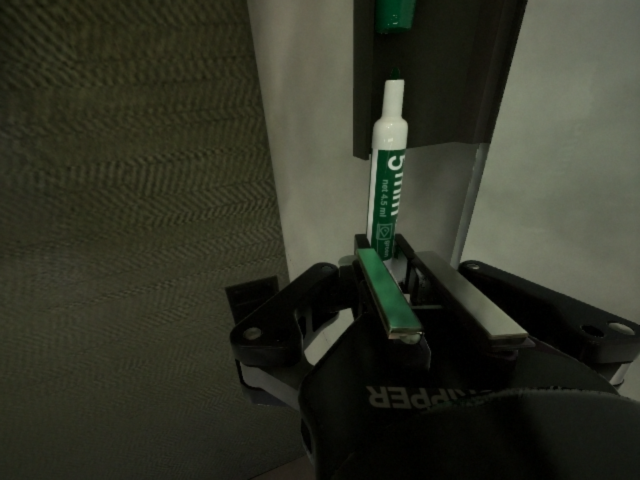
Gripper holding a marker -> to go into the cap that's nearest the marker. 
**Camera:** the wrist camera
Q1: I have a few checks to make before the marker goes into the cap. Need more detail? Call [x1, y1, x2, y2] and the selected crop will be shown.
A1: [290, 0, 460, 170]
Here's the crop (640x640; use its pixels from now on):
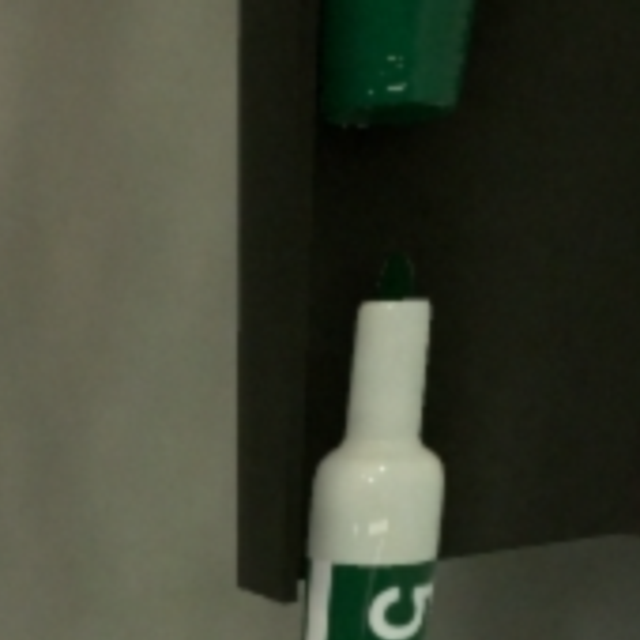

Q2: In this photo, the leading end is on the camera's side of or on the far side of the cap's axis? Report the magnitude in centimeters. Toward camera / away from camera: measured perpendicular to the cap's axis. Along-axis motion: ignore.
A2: Unclear from this view: somewhere between 1.00 cm to the camera's side and 0.10 cm to the far side. A closer look or another angle would help.

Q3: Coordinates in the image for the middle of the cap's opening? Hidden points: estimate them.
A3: (388, 114)

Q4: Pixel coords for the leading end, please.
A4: (399, 253)

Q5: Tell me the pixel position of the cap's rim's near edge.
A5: (388, 104)

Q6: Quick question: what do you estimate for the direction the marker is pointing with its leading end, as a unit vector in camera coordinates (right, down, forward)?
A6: [-0.03, -0.88, -0.48]

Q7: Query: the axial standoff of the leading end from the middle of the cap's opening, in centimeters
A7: 1.39

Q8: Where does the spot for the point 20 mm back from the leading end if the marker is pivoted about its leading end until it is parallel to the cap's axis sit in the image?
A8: (380, 434)

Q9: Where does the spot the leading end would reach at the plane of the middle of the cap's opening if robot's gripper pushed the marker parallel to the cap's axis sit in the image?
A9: (414, 108)

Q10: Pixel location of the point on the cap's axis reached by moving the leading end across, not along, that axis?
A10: (375, 255)
